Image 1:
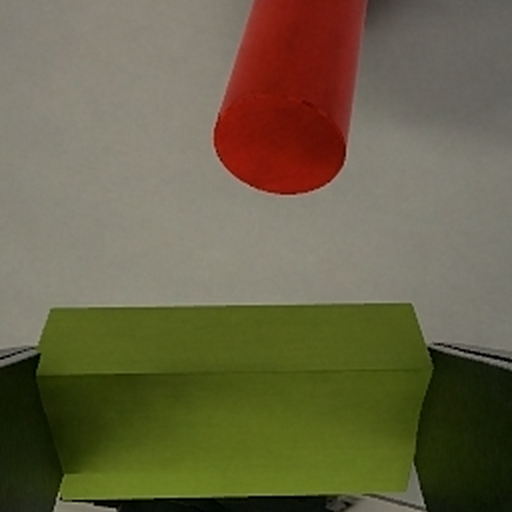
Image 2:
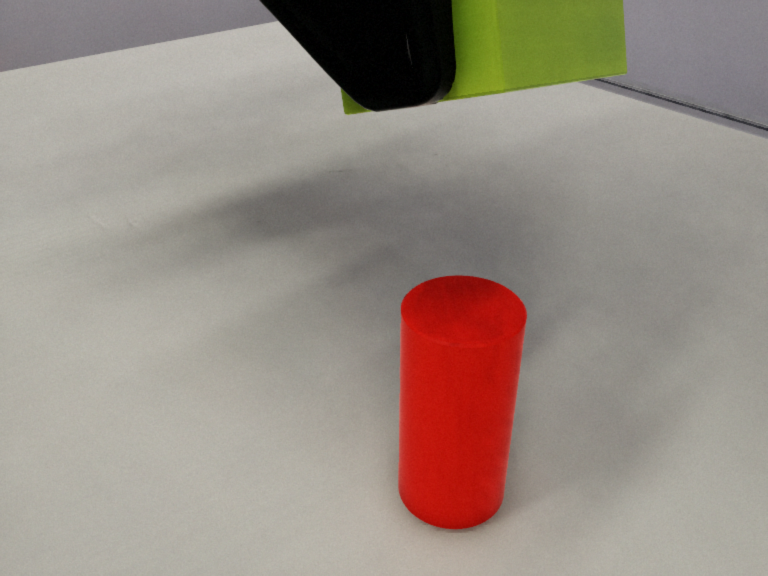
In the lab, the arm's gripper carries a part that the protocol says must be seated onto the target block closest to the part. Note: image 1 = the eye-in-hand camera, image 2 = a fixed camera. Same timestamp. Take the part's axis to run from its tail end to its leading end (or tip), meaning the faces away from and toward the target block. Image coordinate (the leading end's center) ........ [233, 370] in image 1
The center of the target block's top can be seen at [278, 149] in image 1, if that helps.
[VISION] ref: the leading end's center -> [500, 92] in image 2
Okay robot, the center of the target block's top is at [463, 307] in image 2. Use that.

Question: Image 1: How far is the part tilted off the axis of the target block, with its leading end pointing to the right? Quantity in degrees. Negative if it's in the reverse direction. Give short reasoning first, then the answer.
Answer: Leading end at [233, 370]
10 mm back along its center line: [233, 422]
If it were straight, that would be at [220, 433]
The difference has a component of 10.9 px to the right
At about 7.17 px/mm, that's 10.9 / 7.17 = 1.5 mm
Its tail end leans asin(1.5 / 10) = 9° that way, so its leading end points to the left
Answer: -9
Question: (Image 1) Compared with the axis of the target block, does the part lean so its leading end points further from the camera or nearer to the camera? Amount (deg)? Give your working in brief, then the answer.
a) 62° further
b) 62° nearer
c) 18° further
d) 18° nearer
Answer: If it were straight, the part would be seen about 63° from end-on
It's seen about 45° from end-on
Its tail end leans 63 - 45 = 18° nearer to the camera, so its leading end points further from the camera
Answer: c
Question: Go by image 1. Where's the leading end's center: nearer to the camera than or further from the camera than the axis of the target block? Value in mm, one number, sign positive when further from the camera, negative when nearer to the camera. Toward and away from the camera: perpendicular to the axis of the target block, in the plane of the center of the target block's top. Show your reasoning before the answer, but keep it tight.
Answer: Image 1: leading end at [233, 370], target block at [278, 149]
Image 2: leading end at [500, 92], target block at [463, 307]
Let g be the gap along the axis, d the offset away from image 1's camera, and s the offset to the right in image 1
s ≈ 0.6 mm
In image 1 it looks 33.0 mm out along the axis: 0.7 g + 0.72 d = 33.0
In image 2 it looks 34.8 mm out along the axis: 0.83 g - 0.32 d + 0.47 s = 34.8
Solving: g = 43.1 mm, d = 3.9 mm
Answer: 3.9
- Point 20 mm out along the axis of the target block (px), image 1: [259, 234]
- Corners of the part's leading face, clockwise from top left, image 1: [49, 306], [412, 301], [390, 424], [77, 430]
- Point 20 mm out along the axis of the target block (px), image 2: [469, 216]
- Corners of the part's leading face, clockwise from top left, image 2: [343, 115], [497, 92], [628, 74], [504, 93]
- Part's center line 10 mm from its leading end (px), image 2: [493, 27]
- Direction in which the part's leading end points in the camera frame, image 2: [0.14, 0.96, 0.24]
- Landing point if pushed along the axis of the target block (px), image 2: [481, 313]
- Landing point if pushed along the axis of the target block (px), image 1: [278, 165]
